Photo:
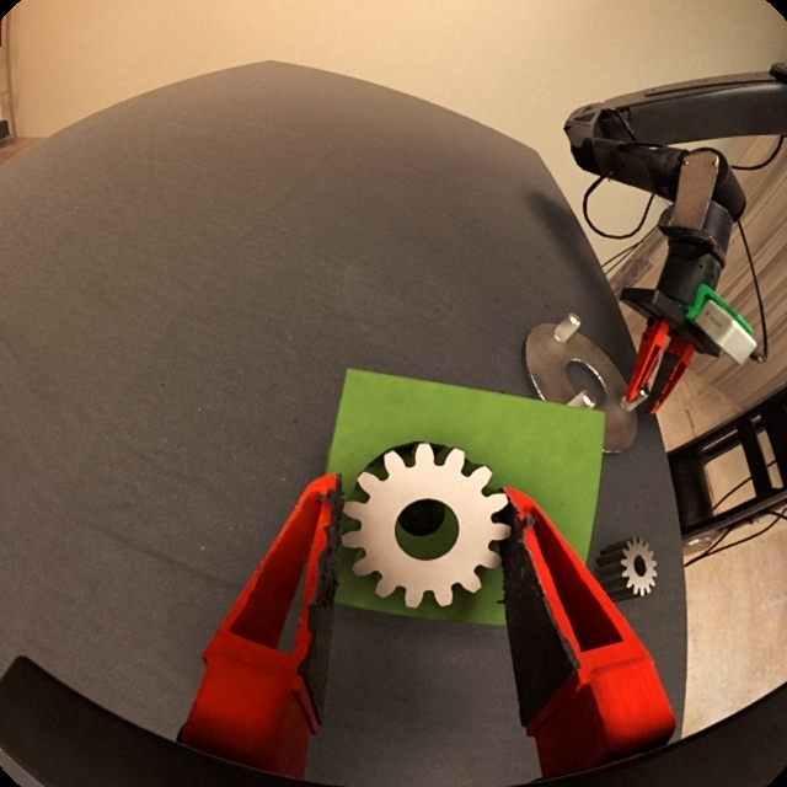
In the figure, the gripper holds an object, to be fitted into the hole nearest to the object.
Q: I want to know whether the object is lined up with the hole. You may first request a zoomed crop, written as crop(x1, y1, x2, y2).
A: crop(330, 370, 600, 640)
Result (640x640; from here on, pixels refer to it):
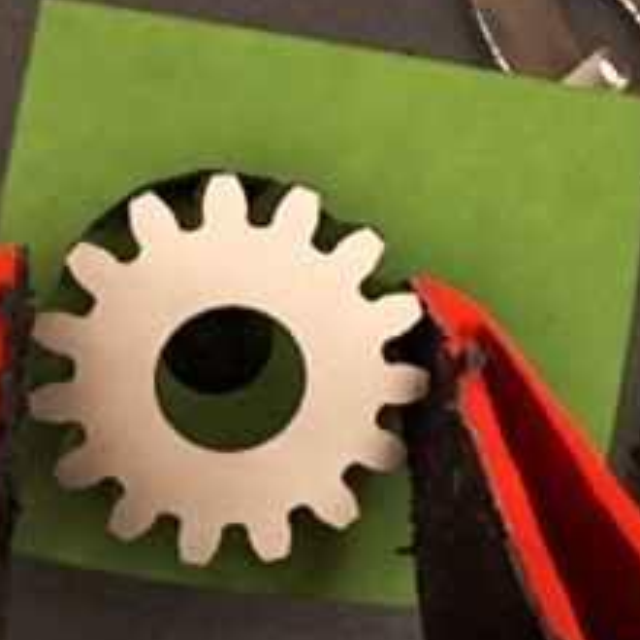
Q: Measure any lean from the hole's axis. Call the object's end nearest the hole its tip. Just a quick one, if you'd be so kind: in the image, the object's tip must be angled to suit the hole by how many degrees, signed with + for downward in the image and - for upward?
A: +3°
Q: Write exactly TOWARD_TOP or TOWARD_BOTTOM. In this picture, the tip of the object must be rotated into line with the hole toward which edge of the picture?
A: TOWARD_BOTTOM
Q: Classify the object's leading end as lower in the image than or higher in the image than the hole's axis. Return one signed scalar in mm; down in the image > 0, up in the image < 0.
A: 0.3
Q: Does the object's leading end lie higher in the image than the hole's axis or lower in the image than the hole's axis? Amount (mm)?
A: lower, 0.3 mm
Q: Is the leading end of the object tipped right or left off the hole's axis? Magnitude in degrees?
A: left, 1°
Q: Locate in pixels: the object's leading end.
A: (216, 338)
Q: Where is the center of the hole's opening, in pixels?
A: (214, 334)
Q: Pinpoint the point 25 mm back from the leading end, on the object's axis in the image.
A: (230, 378)
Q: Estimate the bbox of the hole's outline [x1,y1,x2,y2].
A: [50, 169, 376, 490]
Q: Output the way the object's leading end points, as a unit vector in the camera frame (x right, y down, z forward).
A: [0.01, 0.15, 0.99]
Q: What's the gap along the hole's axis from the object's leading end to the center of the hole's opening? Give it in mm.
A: Can't tell exactly when looking along the axis: probably 0 to 13 mm. A side view would help.
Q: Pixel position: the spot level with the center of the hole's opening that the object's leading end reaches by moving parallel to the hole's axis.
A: (215, 336)
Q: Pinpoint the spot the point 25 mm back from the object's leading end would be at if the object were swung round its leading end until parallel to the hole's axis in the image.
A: (227, 365)
